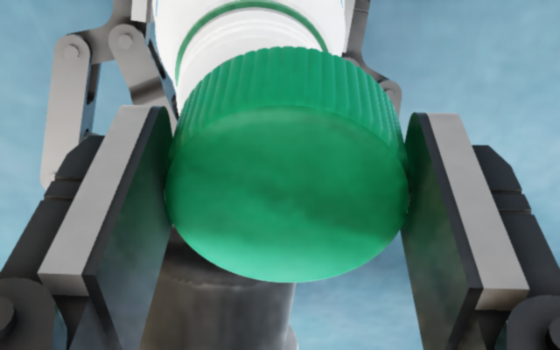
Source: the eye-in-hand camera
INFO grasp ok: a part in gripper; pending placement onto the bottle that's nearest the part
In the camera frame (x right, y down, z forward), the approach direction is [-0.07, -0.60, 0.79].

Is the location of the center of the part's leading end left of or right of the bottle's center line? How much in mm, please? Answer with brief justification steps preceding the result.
Leading end at (288, 146), bottle at (256, 108)
Gap along the axis ≈ 19.1 mm
Pushed straight on, it lands at (281, 97)
Its miss has a component of 25.8 px right
Scale that way ≈ 4.54 px/mm
Offset = 25.8 / 4.54 = 5.7 mm
Final answer: Right, 5.7 mm
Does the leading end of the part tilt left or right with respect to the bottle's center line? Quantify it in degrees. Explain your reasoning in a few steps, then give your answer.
Leading end at (288, 146)
10 mm back along its center line: (287, 181)
If it were straight, that would be at (292, 179)
The difference has a component of 6.0 px left
At about 5.72 px/mm, that's 6.0 / 5.72 = 1.0 mm
Its back end leans asin(1.0 / 10) = 6° that way, so its leading end points right
Final answer: Right, 6 degrees
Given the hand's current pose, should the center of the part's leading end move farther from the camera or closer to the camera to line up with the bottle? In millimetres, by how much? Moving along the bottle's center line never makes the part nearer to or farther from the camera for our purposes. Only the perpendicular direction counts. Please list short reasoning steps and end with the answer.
Leading end at (288, 146), bottle at (256, 108)
Gap along the axis ≈ 19.1 mm
Pushed straight on, it lands at (281, 97)
Its miss has a component of 8.4 px closer to the camera
Scale that way ≈ 3.99 px/mm
Offset = 8.4 / 3.99 = 2.1 mm
Final answer: Farther, 2.1 mm
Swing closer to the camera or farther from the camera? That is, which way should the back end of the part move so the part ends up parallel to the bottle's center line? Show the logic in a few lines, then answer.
Leading end at (288, 146)
10 mm back along its center line: (287, 181)
If it were straight, that would be at (292, 179)
The difference has a component of 2.3 px farther from the camera
At about 4.5 px/mm, that's 2.3 / 4.5 = 0.5 mm
Its back end leans asin(0.5 / 10) = 3° that way, so its leading end points closer to the camera
Final answer: Closer
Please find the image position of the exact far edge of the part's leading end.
(294, 224)
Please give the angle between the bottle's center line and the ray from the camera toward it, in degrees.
30 degrees
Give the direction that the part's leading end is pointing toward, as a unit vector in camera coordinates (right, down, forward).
[0.03, -0.65, 0.76]
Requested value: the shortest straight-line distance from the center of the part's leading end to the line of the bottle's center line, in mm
6.1 mm
